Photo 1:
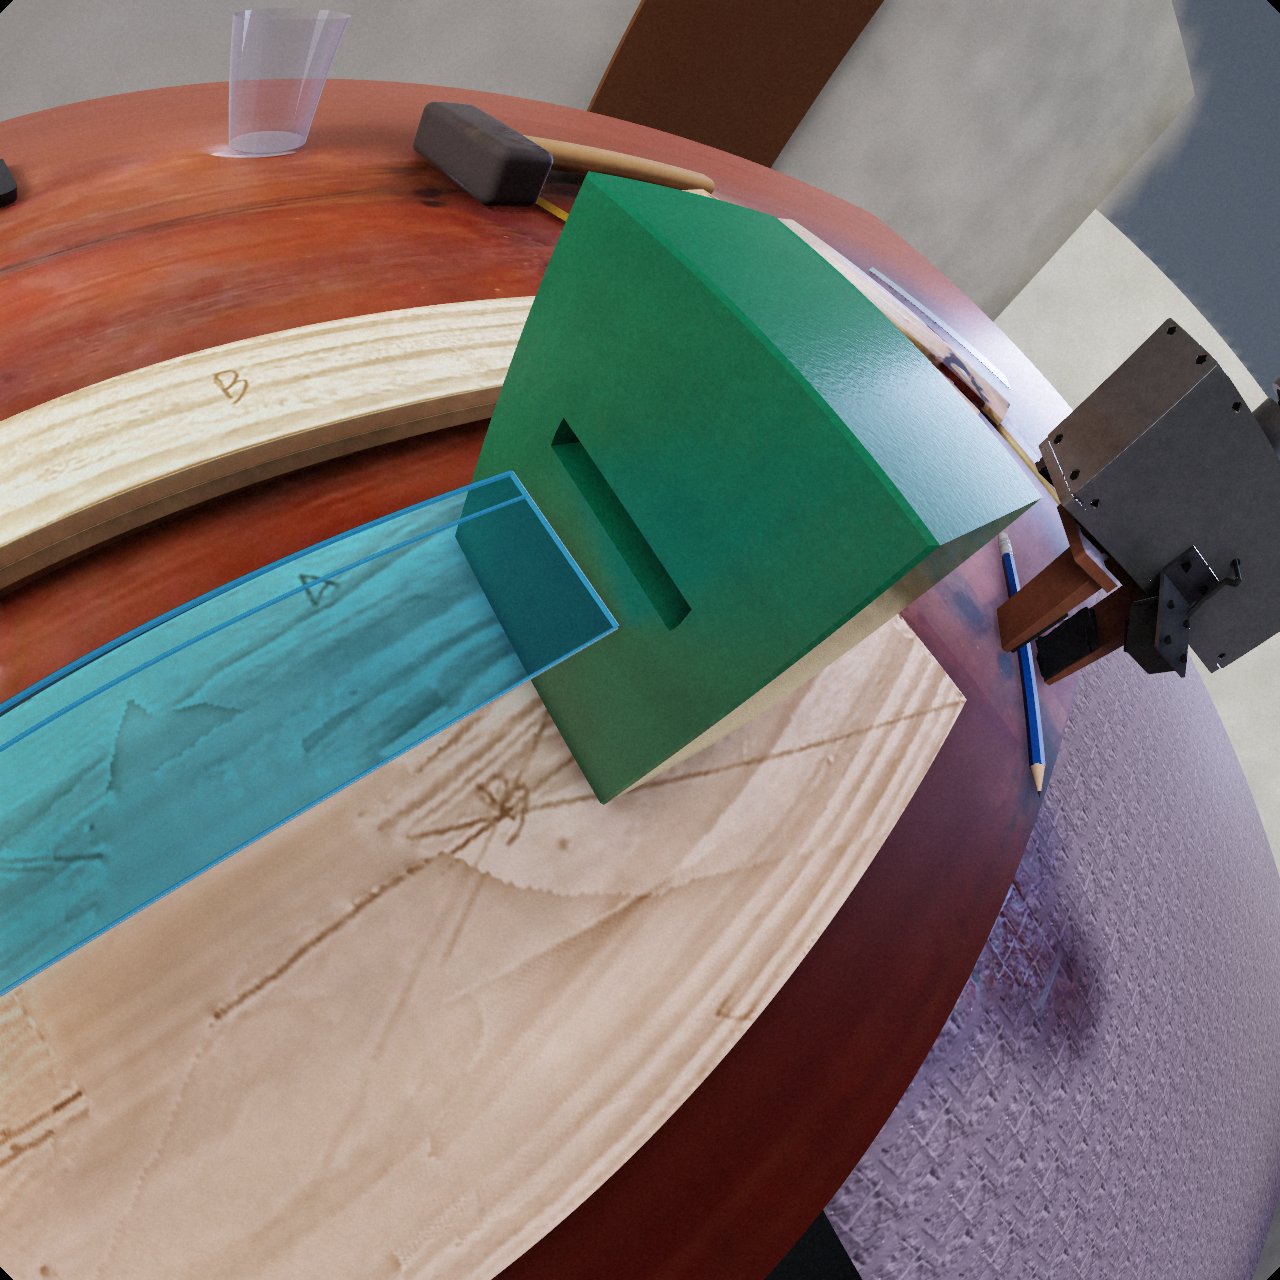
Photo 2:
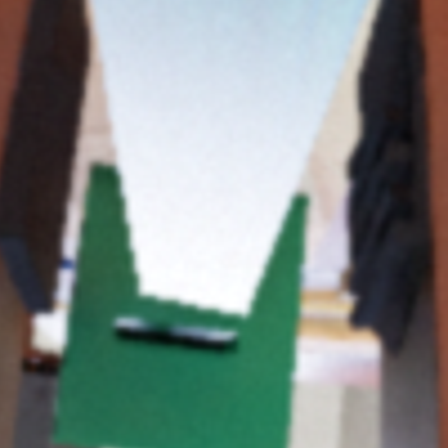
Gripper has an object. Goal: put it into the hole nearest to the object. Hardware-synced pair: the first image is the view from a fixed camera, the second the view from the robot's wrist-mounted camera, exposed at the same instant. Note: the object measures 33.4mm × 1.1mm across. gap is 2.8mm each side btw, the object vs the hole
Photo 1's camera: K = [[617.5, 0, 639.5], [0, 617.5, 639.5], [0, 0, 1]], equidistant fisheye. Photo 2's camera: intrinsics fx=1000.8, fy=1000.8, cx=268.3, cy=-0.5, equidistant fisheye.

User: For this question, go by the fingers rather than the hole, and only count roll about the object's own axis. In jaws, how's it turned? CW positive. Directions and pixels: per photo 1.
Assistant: +8.1°
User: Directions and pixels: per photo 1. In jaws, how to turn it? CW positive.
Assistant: -8.1°
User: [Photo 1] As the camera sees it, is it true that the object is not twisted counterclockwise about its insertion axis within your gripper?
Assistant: Yes
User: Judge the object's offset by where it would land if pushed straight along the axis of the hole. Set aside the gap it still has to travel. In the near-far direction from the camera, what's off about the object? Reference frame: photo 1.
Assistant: It's too far from the camera.
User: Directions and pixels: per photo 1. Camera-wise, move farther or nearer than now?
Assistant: Nearer
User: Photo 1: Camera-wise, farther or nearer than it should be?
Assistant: Farther
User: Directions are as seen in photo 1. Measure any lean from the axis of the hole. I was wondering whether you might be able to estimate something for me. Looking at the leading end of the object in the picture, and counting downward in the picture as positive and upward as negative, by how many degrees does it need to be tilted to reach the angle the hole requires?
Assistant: +7.7°
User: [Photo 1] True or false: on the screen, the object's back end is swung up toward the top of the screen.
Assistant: False
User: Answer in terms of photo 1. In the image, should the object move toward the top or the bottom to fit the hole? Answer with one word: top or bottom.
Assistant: top
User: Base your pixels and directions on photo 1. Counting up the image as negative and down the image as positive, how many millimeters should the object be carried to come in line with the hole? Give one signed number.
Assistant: -2.3 mm
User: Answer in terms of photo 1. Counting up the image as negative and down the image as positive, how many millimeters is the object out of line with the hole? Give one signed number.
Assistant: +2.3 mm
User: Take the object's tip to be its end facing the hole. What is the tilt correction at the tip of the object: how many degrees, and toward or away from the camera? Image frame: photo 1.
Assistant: 2.8° toward the camera
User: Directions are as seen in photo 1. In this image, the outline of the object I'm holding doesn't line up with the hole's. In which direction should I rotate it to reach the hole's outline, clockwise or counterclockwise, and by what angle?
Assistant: Counterclockwise, 5.9°.
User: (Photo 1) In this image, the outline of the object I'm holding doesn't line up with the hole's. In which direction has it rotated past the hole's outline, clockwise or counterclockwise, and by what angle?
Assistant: Clockwise, 5.9°.
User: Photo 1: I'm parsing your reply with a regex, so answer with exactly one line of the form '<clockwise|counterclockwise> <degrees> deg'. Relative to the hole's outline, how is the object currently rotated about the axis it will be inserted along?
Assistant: clockwise 5.9 deg
